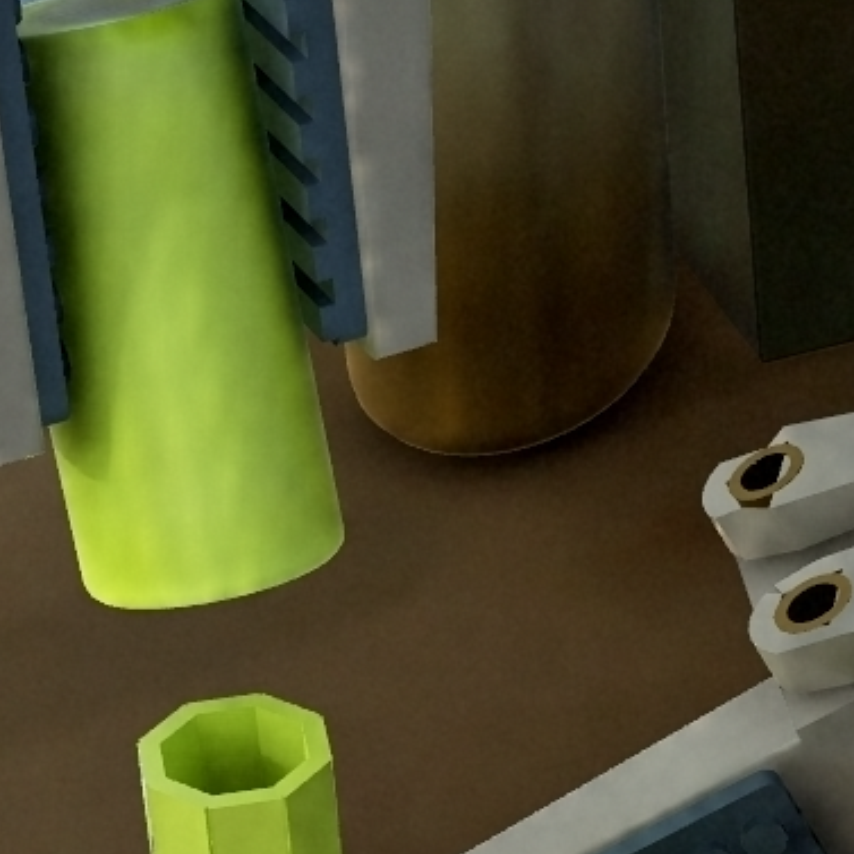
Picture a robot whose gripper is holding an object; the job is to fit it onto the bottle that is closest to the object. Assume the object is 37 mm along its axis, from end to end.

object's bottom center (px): [216, 570]
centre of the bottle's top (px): [234, 750]
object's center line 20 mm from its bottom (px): [153, 265]
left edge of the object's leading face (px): [86, 596]
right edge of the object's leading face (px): [347, 543]
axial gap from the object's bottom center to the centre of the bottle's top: 13.5 mm
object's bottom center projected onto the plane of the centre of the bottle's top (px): [236, 744]
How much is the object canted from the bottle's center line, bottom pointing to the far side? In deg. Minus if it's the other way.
-18.6
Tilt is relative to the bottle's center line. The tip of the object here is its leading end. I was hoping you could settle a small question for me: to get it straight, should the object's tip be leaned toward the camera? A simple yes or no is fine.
No
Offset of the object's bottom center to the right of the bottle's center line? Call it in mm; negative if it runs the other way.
0.2
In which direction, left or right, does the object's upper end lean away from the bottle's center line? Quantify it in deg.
5.0° left
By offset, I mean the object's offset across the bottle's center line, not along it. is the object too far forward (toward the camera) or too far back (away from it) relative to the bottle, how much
too far back, 0.6 mm
